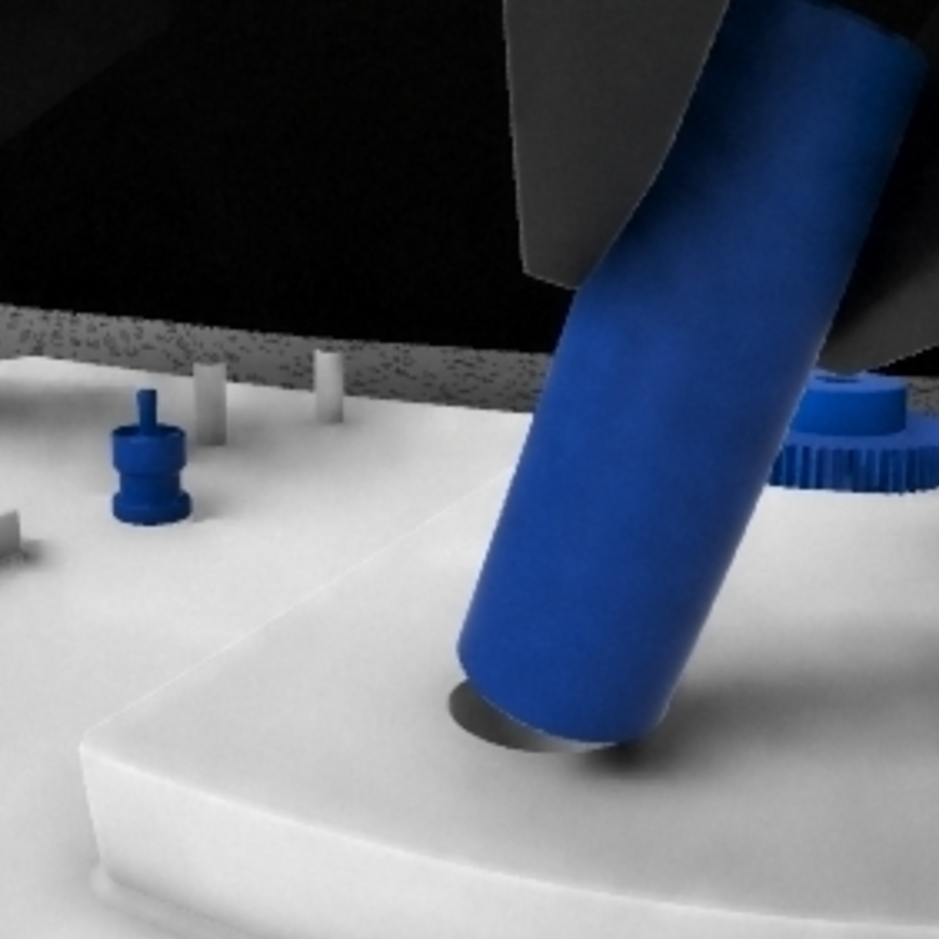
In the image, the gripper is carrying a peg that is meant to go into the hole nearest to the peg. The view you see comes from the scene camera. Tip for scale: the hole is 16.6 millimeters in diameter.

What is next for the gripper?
Swing the peg's top 17 deg left and 9 deg away from the camera, pivoting on its lower end. Move the peg 0.7 mm left and 8.4 mm away from the camera. Then push it straight in.
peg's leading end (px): (561, 677)
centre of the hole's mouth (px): (551, 702)
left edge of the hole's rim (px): (449, 698)
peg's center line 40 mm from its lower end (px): (761, 151)
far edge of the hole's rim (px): (552, 660)
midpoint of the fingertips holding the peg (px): (673, 290)
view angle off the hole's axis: 63 deg
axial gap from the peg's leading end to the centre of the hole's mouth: 6.4 mm
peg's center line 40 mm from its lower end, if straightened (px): (578, 118)
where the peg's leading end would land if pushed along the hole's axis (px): (560, 751)
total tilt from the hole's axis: 19 deg
